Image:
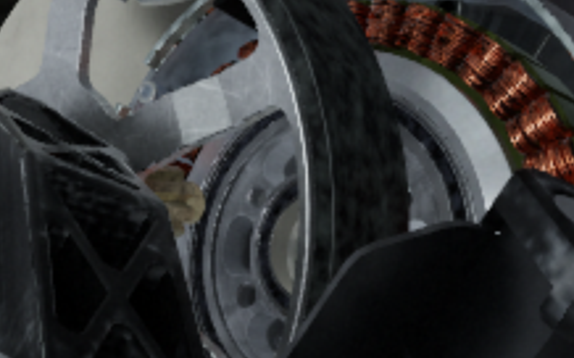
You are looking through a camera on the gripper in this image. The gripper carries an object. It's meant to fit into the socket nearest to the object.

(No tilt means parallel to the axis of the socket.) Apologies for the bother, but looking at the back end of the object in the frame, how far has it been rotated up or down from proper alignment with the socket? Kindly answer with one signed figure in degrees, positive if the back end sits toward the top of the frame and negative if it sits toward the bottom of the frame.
-11°
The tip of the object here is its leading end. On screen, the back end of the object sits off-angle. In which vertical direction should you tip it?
Up
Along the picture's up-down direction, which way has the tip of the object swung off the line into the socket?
Upward
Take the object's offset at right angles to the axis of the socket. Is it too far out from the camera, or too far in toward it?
Too far out from the camera, 10.8 mm.
